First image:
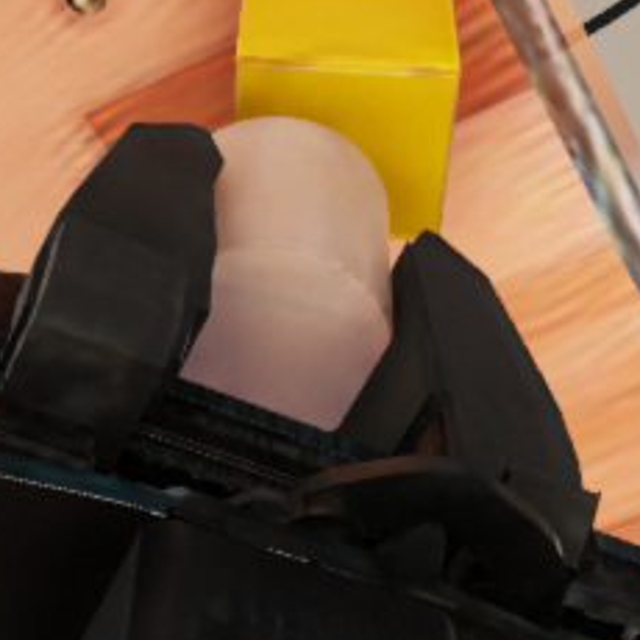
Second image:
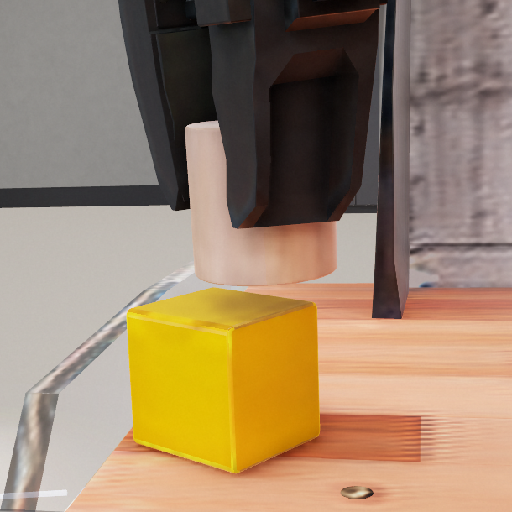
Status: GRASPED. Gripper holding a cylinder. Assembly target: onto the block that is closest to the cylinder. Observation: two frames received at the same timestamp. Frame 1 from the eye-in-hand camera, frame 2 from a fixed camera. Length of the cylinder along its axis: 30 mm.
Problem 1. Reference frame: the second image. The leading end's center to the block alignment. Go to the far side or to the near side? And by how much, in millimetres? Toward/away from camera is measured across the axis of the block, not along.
far side, 1.6 mm
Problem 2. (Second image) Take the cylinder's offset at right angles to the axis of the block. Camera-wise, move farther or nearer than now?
Farther
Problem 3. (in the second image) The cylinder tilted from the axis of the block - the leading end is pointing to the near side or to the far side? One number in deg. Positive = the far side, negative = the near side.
+1
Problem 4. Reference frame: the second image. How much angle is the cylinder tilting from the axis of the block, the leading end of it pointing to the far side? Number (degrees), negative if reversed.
+1
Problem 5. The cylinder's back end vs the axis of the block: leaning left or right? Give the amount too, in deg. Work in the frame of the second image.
left, 1°
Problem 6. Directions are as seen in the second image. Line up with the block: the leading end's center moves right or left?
left
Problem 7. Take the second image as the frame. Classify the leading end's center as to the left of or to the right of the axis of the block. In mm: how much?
right, 9.4 mm
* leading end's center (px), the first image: (277, 211)
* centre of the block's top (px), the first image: (341, 154)
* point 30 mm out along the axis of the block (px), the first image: (340, 288)
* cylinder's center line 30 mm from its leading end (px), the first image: (268, 350)
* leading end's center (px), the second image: (265, 271)
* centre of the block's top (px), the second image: (221, 304)
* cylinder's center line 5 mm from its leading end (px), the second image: (264, 247)
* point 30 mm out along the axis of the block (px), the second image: (215, 158)
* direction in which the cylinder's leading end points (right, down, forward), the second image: [0.06, 0.96, 0.27]
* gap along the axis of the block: 7.0 mm
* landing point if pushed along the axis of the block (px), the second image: (266, 304)
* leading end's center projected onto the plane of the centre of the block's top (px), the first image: (279, 182)
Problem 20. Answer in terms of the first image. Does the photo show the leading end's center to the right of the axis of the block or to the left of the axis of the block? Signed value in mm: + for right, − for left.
-8.1
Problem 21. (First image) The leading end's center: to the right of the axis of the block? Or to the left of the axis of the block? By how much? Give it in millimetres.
left, 8.1 mm
